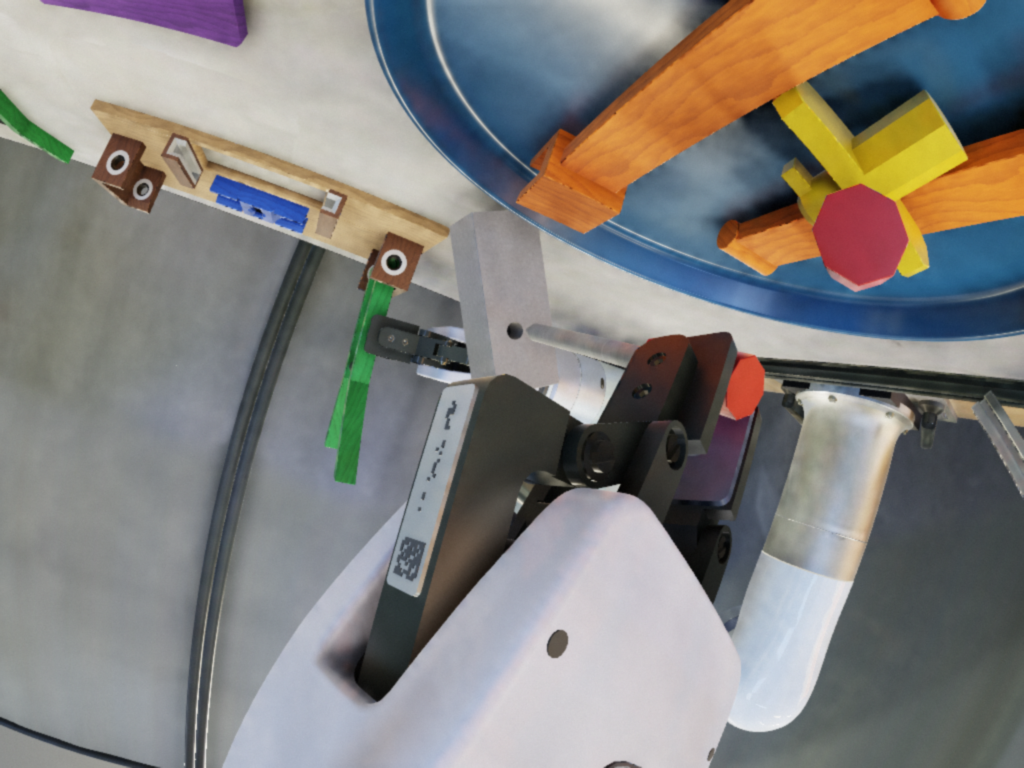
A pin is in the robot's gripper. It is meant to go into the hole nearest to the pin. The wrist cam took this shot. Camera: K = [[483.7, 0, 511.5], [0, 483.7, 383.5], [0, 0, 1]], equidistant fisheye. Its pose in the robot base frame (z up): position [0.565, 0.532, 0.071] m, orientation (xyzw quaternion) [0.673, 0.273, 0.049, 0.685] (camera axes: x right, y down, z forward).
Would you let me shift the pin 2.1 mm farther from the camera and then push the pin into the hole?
No. Tilt the pin's back end 7° up in the image, pivoting on its leading end. Then make that move, and slide it straight in.

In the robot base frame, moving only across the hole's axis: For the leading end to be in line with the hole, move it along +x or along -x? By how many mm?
2.0 mm +x

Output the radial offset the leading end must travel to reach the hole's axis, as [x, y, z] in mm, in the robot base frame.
[2.0, 0.0, -0.8]

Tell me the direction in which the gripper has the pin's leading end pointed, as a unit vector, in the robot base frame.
[-0.04, -0.99, -0.12]

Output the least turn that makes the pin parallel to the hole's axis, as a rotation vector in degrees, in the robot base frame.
[-7, 0, 2]

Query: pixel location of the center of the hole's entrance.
(515,330)

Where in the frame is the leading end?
(528,330)

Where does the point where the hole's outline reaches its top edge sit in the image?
(514,321)

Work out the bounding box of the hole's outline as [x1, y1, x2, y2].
[507, 321, 523, 339]

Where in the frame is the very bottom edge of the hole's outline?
(515,339)

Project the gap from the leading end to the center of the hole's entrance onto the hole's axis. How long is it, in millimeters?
20.3 mm

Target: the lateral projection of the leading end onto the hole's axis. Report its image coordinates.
(532,330)

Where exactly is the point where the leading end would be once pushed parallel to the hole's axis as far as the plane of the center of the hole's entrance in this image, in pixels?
(511,330)

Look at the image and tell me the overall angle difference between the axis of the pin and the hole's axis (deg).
7
